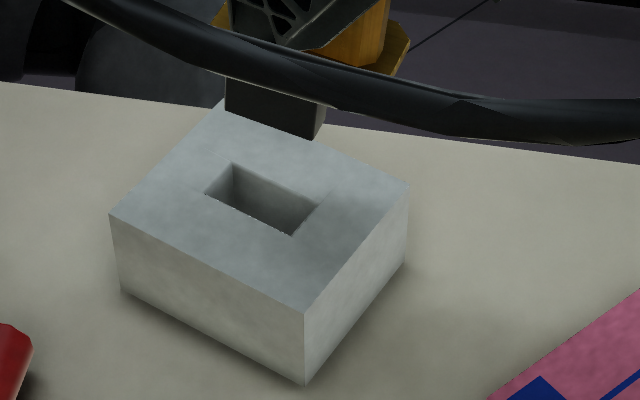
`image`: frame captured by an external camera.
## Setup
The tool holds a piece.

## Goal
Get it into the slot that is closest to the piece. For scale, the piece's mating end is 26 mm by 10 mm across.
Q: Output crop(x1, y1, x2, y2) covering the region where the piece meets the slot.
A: crop(210, 0, 430, 220)
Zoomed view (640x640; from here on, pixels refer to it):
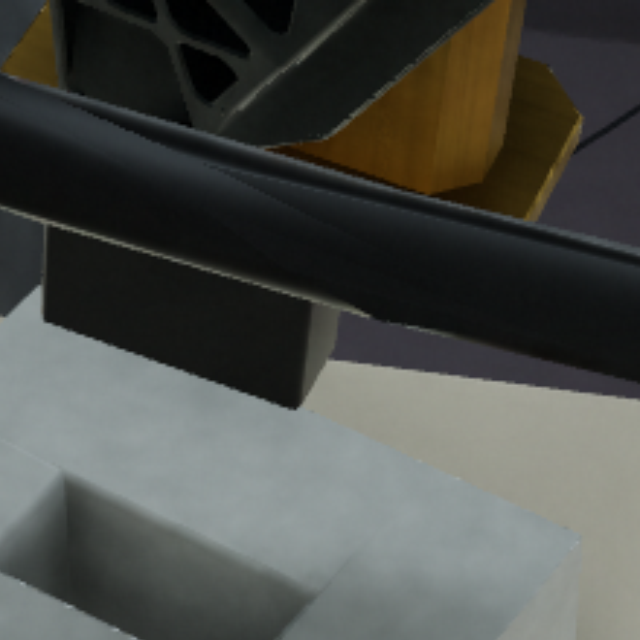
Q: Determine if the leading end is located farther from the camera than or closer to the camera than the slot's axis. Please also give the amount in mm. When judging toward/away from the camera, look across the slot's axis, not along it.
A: 1.2 mm farther
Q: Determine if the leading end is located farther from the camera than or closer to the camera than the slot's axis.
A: farther
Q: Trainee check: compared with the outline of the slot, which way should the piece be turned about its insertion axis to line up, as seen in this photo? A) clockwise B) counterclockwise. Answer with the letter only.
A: A
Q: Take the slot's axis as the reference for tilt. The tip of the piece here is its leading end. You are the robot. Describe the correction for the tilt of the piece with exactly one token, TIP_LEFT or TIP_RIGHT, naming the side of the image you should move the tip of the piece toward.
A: TIP_RIGHT
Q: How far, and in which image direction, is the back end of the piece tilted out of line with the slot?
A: 4.4° to the right
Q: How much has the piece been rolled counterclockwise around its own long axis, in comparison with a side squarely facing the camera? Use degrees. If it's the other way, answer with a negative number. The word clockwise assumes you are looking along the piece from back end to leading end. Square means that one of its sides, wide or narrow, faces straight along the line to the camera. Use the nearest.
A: -19.8
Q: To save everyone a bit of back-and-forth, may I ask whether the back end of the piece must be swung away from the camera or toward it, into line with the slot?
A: Away
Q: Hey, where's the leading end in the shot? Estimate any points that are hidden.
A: (187, 336)
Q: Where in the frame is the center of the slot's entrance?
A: (147, 576)
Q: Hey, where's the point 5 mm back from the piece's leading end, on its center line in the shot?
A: (190, 299)
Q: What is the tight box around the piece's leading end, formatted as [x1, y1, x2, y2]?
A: [35, 256, 338, 419]
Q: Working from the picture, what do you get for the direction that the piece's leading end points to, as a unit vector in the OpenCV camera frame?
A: [-0.08, 0.64, 0.77]
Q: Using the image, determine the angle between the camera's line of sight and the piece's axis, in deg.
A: 43.3
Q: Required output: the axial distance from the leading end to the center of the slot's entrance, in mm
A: 31.1
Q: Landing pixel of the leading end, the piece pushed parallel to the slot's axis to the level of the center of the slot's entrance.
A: (194, 565)
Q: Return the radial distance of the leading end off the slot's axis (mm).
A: 4.8
